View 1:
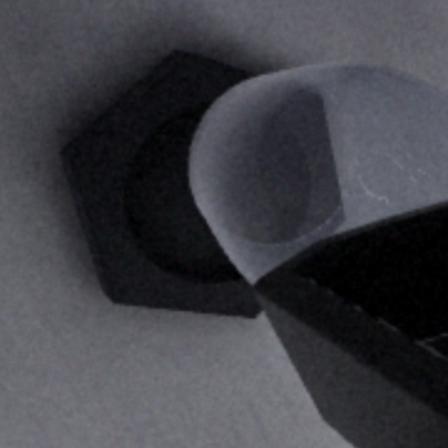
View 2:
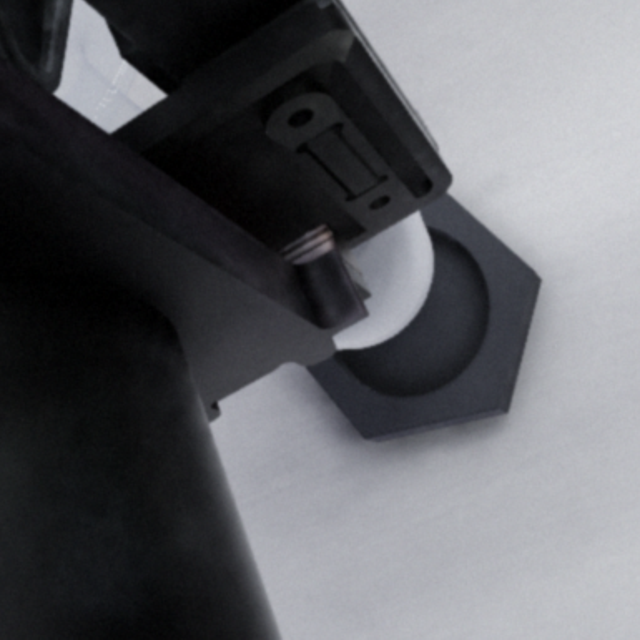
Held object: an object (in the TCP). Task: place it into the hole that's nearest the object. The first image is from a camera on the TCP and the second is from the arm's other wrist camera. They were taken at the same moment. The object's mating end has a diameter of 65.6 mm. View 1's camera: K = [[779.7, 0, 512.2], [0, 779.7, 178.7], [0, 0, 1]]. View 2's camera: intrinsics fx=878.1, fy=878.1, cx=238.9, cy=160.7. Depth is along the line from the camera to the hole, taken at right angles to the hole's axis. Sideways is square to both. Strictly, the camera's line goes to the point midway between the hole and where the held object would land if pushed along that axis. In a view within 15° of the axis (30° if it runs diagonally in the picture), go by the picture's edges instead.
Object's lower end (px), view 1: [279, 162]
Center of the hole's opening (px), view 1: [224, 193]
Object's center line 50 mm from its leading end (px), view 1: [348, 191]
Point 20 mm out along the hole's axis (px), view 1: [246, 205]
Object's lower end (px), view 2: [353, 266]
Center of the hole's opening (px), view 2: [401, 307]
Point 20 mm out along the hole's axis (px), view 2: [384, 296]
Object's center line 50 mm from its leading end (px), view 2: [300, 232]
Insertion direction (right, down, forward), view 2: [0.47, 0.33, 0.82]
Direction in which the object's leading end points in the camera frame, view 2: [0.46, 0.33, 0.82]
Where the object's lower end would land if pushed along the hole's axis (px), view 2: [368, 276]
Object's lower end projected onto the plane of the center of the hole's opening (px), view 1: [260, 154]
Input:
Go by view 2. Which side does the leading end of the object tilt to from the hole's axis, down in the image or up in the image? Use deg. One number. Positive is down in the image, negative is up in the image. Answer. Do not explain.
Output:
0
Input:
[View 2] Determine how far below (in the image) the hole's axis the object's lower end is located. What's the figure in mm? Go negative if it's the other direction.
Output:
-13.8
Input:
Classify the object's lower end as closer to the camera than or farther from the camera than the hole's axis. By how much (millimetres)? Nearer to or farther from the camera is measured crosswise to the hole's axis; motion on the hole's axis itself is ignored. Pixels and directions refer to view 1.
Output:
Farther, 5.2 mm
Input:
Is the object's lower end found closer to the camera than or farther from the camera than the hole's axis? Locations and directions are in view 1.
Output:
Farther
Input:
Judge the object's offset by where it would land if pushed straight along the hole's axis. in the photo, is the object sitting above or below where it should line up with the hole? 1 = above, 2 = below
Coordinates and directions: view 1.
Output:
1
